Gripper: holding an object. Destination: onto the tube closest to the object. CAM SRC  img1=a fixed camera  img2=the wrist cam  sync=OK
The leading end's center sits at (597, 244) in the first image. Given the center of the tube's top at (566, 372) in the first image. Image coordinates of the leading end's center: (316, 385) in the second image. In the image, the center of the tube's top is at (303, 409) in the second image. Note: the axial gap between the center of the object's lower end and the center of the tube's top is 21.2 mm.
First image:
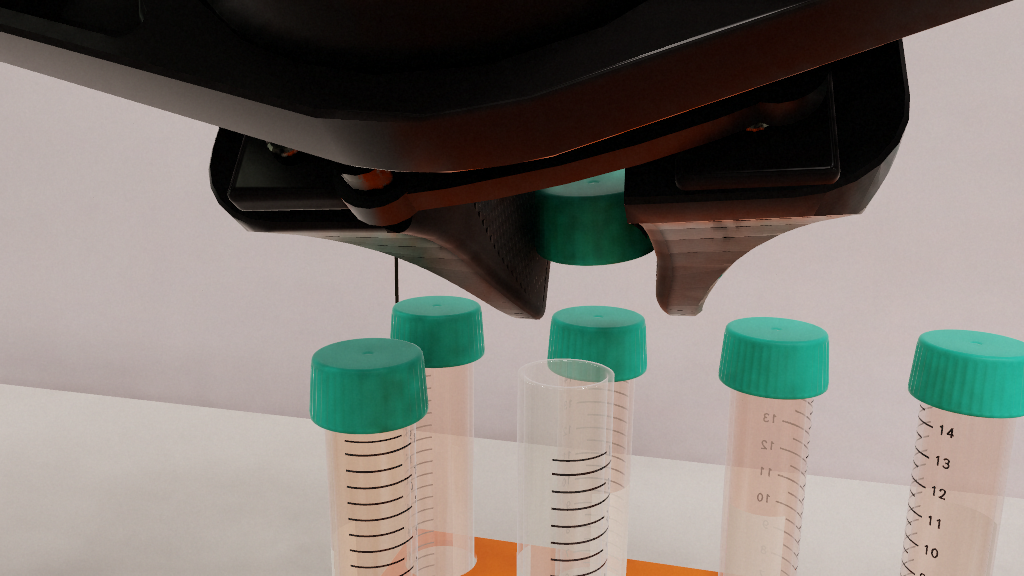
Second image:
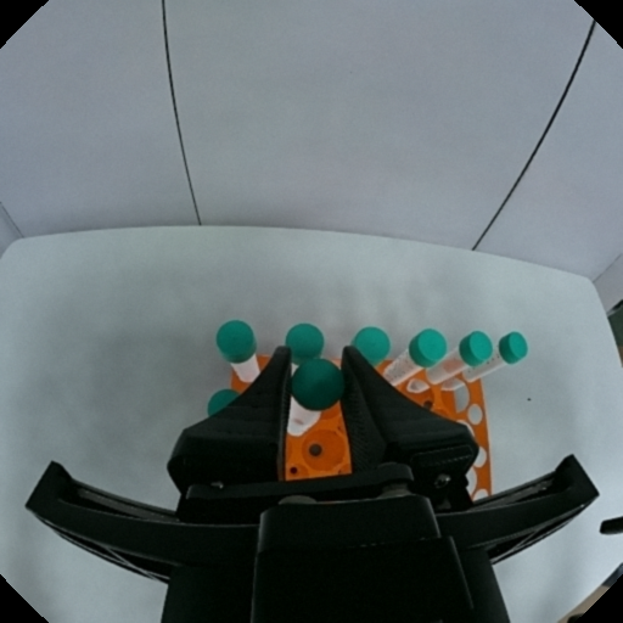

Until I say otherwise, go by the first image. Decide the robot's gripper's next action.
Tilt the object's top 5 deg right and 9 deg to the far side, pivoting on its leading end. Shift the object 0.5 cm left and 0.6 cm to the near side. Then slide it straight on.
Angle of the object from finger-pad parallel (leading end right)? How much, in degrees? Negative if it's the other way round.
0
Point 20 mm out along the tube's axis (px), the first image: (568, 257)
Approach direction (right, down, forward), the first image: [0.00, 0.98, 0.22]
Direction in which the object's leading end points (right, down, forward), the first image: [0.10, 0.93, 0.36]
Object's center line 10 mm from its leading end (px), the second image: (318, 384)
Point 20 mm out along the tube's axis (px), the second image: (307, 403)
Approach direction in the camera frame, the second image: [-0.10, 0.47, 0.88]
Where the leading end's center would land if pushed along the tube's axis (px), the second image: (311, 395)
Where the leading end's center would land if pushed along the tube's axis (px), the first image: (594, 361)
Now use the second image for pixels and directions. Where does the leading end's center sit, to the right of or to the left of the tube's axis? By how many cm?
0.4 cm right
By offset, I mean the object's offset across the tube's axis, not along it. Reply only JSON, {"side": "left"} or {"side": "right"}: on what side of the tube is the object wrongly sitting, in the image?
{"side": "right"}
